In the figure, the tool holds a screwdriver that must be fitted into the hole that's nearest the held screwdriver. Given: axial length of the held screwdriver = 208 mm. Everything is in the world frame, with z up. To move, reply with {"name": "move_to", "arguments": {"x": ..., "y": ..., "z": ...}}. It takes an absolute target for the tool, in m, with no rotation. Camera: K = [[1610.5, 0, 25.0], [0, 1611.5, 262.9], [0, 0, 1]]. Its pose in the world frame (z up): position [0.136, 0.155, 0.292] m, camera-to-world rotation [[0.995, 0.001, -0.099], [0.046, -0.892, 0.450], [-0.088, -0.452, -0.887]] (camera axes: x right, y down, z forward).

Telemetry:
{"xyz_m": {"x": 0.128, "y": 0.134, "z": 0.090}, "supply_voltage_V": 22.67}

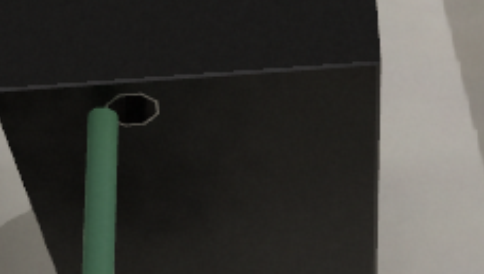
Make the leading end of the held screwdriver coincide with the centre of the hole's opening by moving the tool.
{"name": "move_to", "arguments": {"x": 0.132, "y": 0.136, "z": 0.088}}

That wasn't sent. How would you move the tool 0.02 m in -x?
{"name": "move_to", "arguments": {"x": 0.108, "y": 0.134, "z": 0.090}}
